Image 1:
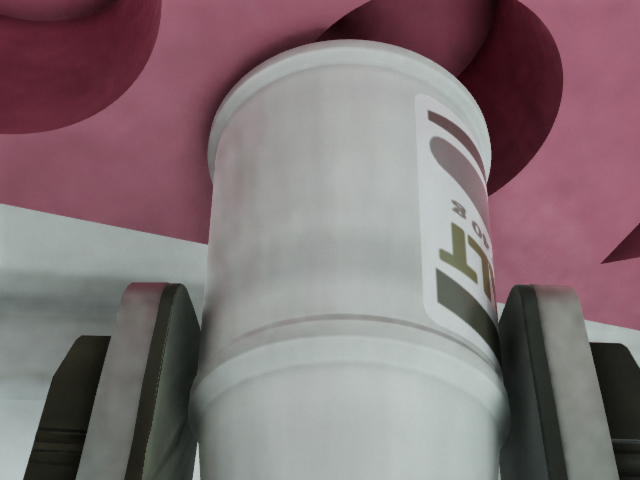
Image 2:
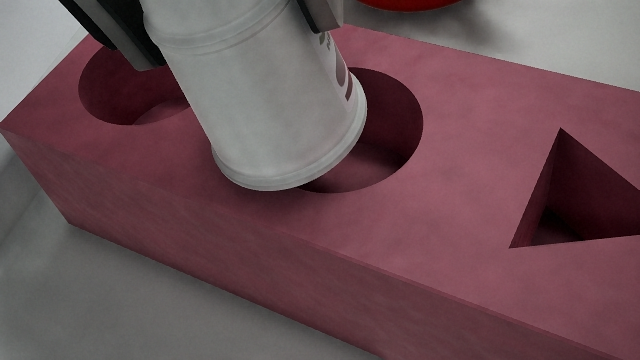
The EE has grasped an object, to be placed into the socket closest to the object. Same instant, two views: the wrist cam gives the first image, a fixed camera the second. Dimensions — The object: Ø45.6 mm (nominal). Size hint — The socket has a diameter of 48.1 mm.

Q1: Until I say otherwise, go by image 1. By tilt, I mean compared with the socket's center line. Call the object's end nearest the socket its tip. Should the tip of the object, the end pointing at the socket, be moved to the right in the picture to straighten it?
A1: No
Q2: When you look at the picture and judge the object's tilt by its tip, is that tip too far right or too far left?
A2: The tip is too far right.
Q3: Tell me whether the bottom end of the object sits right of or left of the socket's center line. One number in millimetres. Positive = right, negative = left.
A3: -13.5
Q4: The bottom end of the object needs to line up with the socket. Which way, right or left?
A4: right
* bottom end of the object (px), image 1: (348, 161)
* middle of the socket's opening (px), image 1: (421, 120)
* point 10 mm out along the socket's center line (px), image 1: (435, 157)
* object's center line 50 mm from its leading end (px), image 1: (342, 439)
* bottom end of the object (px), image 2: (289, 125)
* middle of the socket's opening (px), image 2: (338, 125)
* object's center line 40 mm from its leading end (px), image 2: (230, 17)
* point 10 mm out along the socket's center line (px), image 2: (333, 101)
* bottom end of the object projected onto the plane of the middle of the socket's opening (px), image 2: (292, 136)
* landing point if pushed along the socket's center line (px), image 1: (343, 143)
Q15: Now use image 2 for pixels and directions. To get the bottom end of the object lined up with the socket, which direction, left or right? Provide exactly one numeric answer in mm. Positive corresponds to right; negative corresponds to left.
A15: 13.5
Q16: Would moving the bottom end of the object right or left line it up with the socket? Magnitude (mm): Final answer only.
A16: right, 13.5 mm
